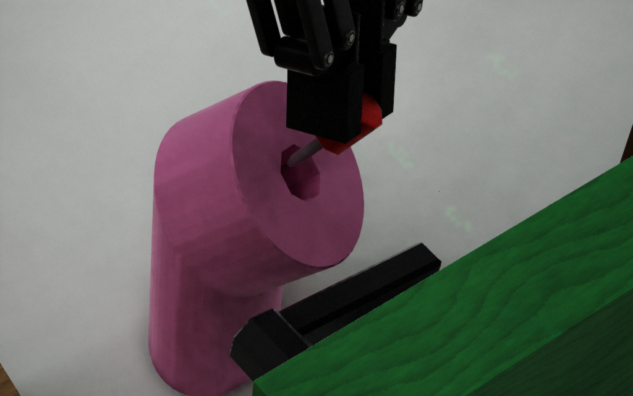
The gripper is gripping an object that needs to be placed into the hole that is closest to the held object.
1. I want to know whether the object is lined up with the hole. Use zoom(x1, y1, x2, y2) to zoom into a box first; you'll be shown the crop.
zoom(220, 0, 500, 280)
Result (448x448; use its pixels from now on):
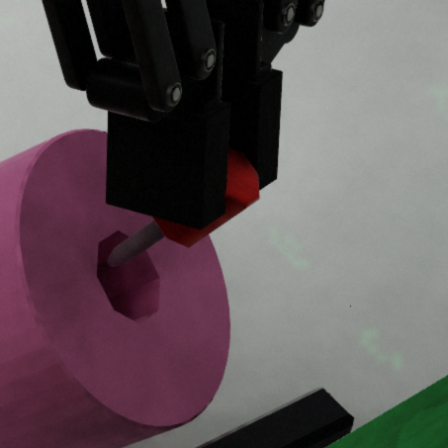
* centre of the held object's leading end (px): [109, 263]
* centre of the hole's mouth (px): [128, 276]
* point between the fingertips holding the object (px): [191, 203]
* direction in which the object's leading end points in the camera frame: [-0.64, 0.43, 0.64]
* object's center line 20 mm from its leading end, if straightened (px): [197, 226]
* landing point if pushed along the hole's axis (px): [95, 269]
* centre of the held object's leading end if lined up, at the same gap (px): [143, 271]
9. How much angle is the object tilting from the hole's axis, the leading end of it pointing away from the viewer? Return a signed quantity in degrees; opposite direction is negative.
2
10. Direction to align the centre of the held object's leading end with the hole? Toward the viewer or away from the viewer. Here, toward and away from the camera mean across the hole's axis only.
away
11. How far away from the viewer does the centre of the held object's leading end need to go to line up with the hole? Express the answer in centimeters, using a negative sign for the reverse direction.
0.79
